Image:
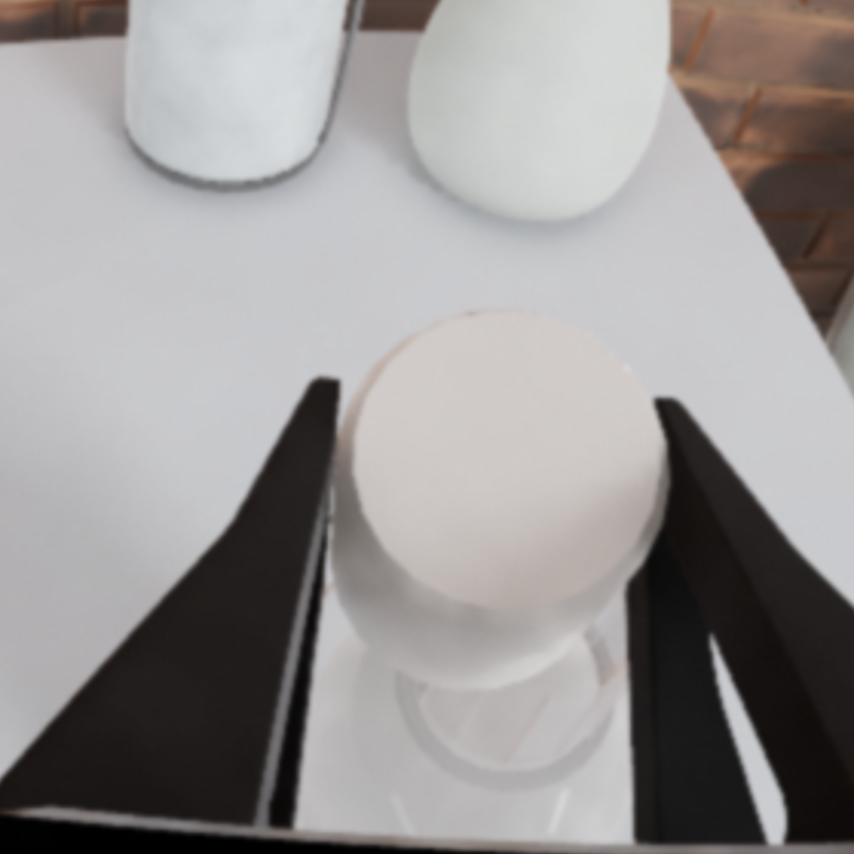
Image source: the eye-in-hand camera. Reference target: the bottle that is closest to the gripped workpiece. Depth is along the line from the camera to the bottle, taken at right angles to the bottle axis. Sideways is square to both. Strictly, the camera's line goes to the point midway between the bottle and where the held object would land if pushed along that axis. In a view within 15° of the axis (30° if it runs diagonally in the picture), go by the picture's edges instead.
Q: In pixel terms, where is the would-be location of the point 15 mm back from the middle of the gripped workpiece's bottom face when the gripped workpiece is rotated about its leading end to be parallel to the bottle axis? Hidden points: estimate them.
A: x=501, y=477
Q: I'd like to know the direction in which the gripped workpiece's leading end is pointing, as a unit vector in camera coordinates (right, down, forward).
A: [-0.17, 0.35, 0.92]
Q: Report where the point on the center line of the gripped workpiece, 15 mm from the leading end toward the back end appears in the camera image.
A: x=489, y=503
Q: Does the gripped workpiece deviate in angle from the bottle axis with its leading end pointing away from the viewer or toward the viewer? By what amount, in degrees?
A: 14 degrees away
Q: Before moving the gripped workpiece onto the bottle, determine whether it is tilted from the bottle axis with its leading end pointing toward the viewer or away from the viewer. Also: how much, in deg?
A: 14 degrees away
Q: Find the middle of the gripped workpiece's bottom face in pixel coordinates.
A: x=473, y=544
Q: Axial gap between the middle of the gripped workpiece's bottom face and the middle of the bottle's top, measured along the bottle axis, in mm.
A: 16 mm
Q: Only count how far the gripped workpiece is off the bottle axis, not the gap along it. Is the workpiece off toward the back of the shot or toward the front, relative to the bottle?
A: Toward the front
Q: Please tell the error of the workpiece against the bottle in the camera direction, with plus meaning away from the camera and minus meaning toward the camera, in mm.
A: -9 mm
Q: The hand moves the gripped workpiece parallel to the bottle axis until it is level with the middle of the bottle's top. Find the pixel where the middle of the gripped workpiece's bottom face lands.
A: x=447, y=605
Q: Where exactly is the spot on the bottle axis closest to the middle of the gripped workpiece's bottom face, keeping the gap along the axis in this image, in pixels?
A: x=587, y=538
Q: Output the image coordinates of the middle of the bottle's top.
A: x=554, y=597
